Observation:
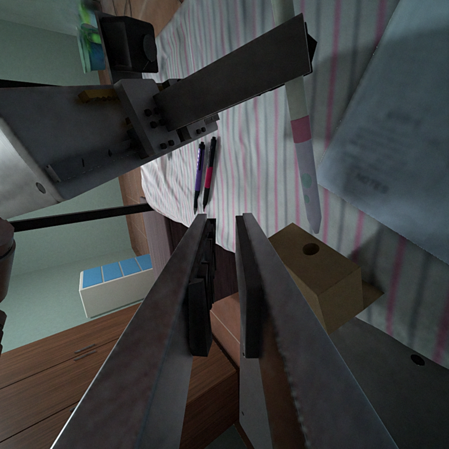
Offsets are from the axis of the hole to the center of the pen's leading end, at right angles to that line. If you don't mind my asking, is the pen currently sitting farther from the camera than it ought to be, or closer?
farther
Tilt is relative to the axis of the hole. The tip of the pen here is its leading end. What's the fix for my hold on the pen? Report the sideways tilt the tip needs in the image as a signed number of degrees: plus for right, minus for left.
3°
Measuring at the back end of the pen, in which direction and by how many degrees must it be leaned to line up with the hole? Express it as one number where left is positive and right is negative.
+3°
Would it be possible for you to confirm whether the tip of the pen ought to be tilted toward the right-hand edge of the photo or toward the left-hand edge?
It ought to be tilted toward the right-hand edge.
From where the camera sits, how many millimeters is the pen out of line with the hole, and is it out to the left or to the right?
6 mm, to the right
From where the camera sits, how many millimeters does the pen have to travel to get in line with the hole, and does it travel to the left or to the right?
6 mm, to the left
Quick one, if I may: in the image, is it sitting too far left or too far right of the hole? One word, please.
right
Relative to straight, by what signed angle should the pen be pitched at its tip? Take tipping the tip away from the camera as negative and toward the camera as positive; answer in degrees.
-9°
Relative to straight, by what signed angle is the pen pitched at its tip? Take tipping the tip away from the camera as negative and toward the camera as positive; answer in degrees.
+9°
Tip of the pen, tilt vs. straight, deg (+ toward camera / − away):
9°
